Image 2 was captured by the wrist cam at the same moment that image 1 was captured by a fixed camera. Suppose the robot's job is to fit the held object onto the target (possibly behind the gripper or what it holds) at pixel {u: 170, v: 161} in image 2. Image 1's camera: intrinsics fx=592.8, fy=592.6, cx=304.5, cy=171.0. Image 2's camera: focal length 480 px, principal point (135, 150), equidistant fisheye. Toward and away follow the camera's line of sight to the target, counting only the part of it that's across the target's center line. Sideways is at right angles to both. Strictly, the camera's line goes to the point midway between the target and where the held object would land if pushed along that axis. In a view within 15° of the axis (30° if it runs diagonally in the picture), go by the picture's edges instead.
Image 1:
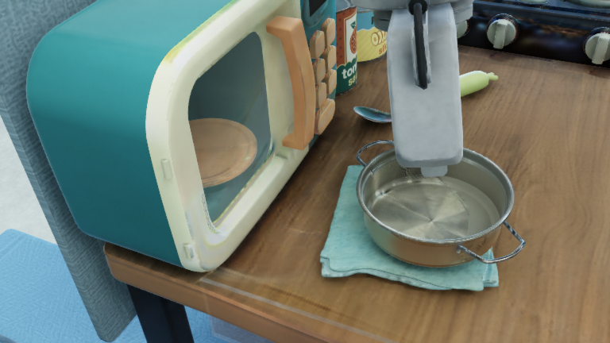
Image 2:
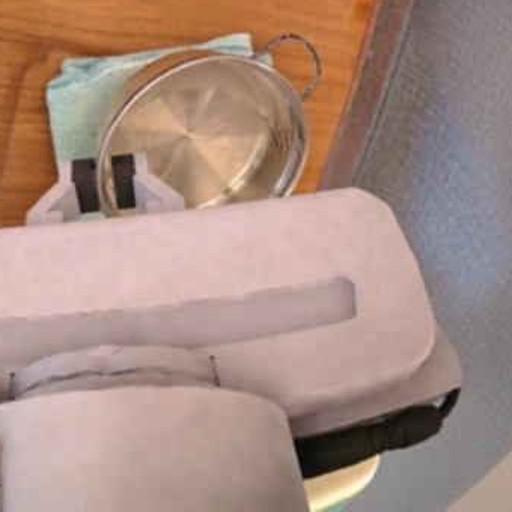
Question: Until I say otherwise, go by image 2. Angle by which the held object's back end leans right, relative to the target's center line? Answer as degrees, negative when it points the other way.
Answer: -1
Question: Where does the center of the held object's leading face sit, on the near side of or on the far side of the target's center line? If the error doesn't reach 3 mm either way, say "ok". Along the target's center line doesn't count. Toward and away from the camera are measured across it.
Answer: Near side
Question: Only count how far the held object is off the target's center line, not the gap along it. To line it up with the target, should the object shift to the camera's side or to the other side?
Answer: the other side
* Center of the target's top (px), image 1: (408, 218)
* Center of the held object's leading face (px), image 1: (430, 221)
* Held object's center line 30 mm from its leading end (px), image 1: (433, 187)
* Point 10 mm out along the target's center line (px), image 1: (409, 207)
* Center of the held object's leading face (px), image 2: (186, 136)
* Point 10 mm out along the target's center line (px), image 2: (176, 170)
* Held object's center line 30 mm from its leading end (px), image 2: (210, 167)
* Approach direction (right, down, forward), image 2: [-0.26, -0.44, 0.86]
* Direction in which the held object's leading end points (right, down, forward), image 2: [-0.25, -0.46, 0.85]
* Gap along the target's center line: 5 mm
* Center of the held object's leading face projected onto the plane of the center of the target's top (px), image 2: (182, 132)
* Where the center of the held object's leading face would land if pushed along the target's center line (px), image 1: (430, 227)
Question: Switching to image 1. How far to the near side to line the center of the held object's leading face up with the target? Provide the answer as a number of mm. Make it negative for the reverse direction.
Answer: -7
